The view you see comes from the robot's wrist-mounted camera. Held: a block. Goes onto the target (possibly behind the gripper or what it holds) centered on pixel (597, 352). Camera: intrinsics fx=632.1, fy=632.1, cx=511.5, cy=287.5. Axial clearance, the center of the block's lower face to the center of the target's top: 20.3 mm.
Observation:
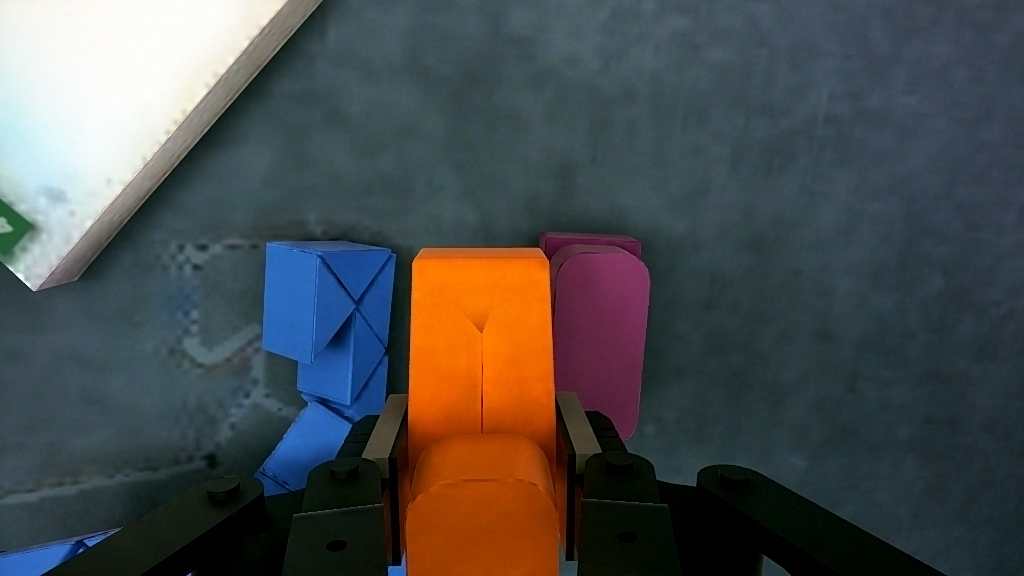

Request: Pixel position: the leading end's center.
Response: x=482, y=367
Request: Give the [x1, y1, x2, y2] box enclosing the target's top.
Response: [543, 250, 654, 448]
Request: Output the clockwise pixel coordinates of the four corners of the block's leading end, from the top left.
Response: x=419, y=247, x=542, y=247, x=540, y=477, x=426, y=480
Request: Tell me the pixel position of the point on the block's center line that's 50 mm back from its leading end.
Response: x=481, y=452
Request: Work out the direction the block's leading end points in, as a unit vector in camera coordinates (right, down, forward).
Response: [-0.04, -0.19, 0.98]
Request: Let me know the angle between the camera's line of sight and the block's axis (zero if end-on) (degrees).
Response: 18°
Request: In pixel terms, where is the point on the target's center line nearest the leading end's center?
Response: x=612, y=374
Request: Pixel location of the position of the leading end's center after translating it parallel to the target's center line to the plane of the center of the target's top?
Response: x=482, y=346
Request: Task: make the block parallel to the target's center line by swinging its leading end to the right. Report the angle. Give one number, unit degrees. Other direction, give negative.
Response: -1
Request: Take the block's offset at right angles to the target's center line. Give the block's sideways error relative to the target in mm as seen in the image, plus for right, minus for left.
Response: -31.9 mm
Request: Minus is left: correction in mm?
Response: 31.9 mm
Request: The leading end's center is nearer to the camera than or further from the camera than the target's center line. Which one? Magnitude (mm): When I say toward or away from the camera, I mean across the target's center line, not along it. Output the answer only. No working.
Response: nearer, 13.6 mm
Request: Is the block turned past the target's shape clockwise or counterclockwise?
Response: counterclockwise
